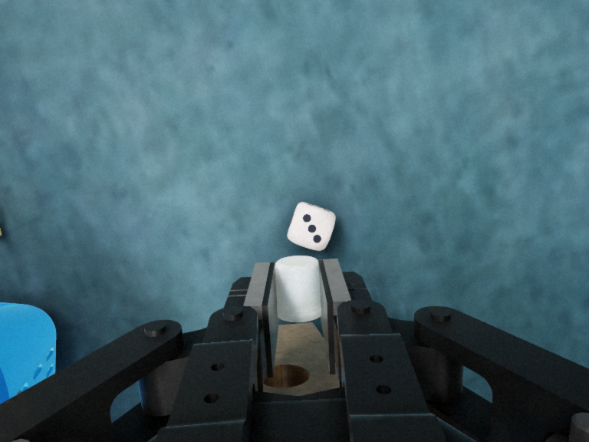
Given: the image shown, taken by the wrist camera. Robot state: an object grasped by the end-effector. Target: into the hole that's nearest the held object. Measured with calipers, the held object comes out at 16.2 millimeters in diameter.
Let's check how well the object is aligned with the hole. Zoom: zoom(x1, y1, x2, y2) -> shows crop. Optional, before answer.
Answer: zoom(170, 222, 390, 442)
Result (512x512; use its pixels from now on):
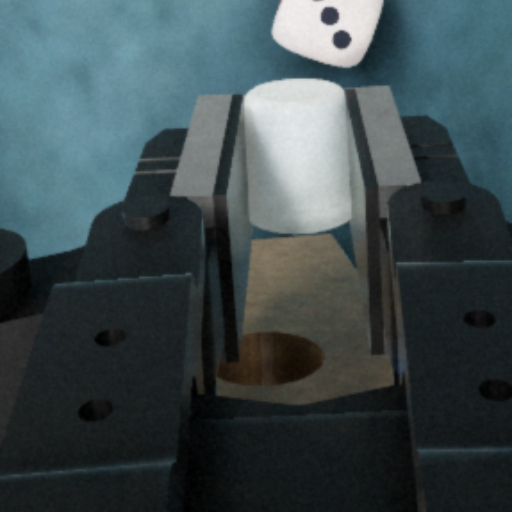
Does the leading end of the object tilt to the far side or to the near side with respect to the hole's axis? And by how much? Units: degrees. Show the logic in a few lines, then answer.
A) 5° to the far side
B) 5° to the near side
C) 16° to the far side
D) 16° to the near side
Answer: If it were straight, the object would be seen about 73° from end-on
It's seen about 68° from end-on
Its back end leans 73 - 68 = 5° to the near side, so its leading end points to the far side
Answer: A
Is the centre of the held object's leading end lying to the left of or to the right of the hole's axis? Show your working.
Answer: Leading end at (301, 212), hole at (264, 357)
Gap along the axis ≈ 22.3 mm
Pushed straight in, it lands at (303, 356)
Its miss has a component of 39.7 px right
Scale that way ≈ 6.65 px/mm
Offset = 39.7 / 6.65 = 6.0 mm
Answer: Right
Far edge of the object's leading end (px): (299, 192)
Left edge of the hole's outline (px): (203, 359)
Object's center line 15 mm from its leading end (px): (296, 114)
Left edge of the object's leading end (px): (246, 215)
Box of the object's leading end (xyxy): [246, 192, 355, 234]
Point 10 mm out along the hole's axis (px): (262, 293)
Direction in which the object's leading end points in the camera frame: [0.05, 0.98, 0.18]
